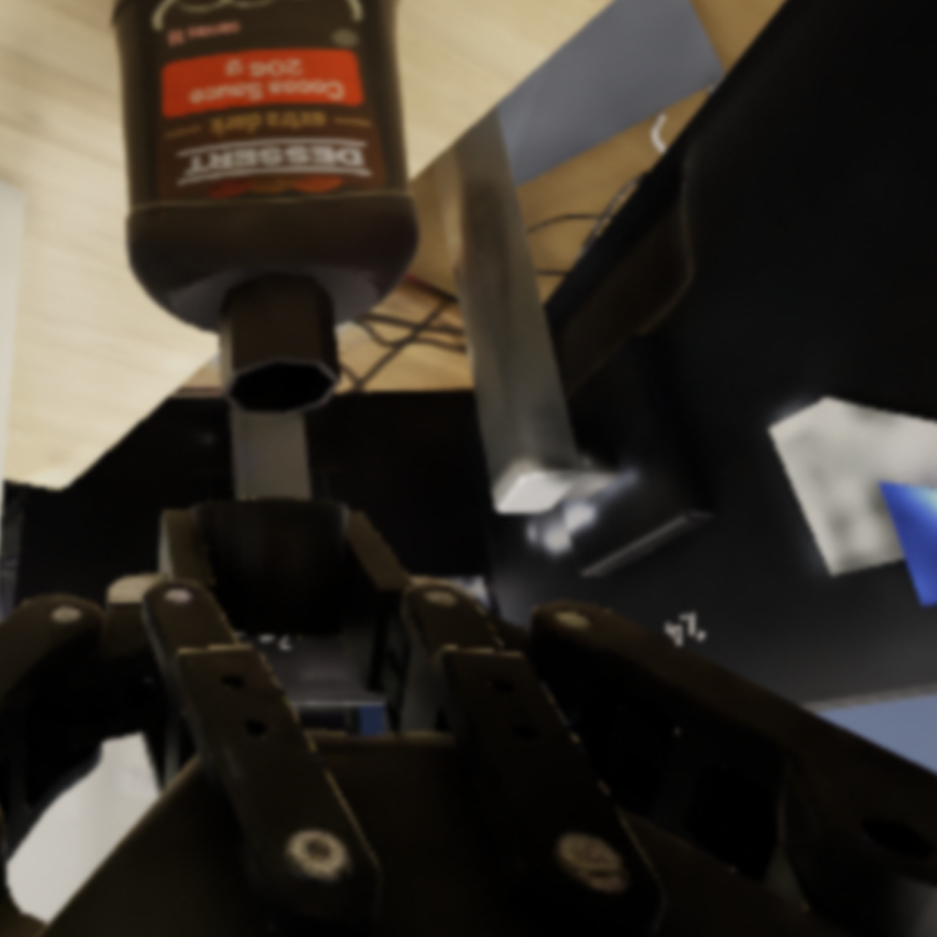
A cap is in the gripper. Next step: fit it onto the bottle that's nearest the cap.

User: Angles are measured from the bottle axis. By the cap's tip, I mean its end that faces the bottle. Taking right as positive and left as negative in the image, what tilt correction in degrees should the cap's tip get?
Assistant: -2.4°
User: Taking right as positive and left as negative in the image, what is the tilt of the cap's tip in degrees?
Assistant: 2.4°
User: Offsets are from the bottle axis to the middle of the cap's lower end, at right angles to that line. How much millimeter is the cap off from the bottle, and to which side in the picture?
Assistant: 4.6 mm to the left
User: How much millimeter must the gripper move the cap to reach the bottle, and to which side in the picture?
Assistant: 4.6 mm to the right
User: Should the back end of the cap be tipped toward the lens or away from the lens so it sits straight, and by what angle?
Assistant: Toward the lens, 13.6°
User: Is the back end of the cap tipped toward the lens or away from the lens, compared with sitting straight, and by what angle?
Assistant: Away from the lens, 13.6°
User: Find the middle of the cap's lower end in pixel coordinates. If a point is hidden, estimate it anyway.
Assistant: (267, 507)
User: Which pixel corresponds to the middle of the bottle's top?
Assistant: (280, 388)
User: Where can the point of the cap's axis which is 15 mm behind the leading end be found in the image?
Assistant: (268, 579)
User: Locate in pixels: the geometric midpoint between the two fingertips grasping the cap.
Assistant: (258, 552)
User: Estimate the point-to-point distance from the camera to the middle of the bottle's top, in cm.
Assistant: 17.9 cm
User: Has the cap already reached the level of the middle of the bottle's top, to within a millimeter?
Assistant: no
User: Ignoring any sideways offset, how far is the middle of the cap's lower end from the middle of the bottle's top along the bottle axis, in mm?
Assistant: 28.1 mm
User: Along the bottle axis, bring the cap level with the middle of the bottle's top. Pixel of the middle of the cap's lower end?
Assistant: (259, 391)
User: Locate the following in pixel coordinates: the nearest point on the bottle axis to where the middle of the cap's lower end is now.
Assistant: (289, 505)
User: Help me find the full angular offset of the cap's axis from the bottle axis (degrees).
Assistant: 13.8 degrees
